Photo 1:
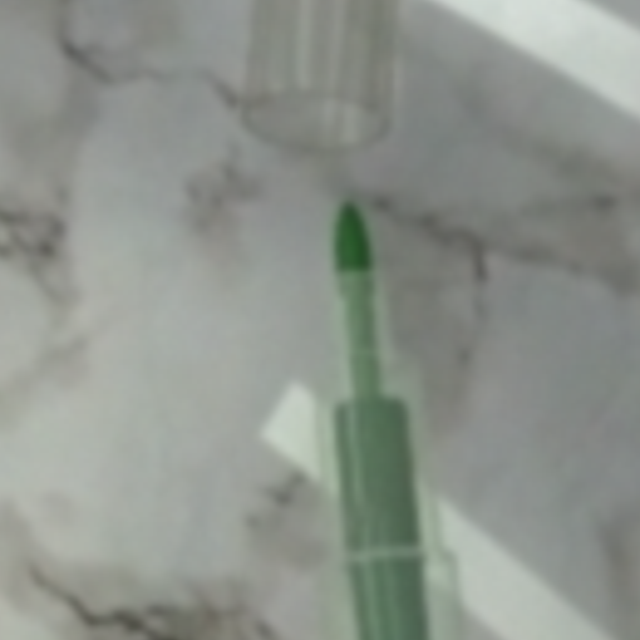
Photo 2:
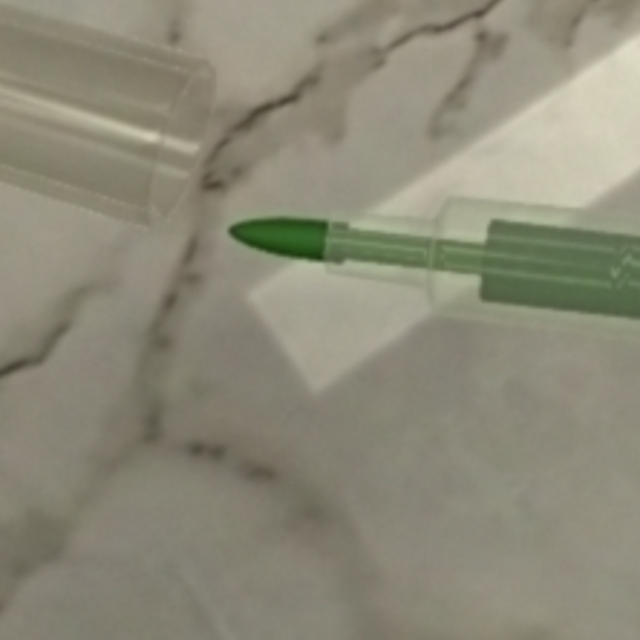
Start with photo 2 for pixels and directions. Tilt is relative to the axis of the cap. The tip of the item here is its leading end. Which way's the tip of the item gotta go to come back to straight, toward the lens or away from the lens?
Away
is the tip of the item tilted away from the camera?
no
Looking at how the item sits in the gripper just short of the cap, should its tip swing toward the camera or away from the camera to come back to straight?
Its tip should swing 2° away from the camera.
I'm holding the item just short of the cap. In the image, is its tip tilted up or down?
Down
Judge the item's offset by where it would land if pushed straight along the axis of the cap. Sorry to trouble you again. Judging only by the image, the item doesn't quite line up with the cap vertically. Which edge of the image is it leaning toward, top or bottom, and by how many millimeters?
Bottom, 4 mm
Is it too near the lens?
No
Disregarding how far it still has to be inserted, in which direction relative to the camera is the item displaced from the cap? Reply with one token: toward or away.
away
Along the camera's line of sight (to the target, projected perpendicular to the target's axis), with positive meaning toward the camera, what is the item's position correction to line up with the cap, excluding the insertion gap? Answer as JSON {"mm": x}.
{"mm": 8}
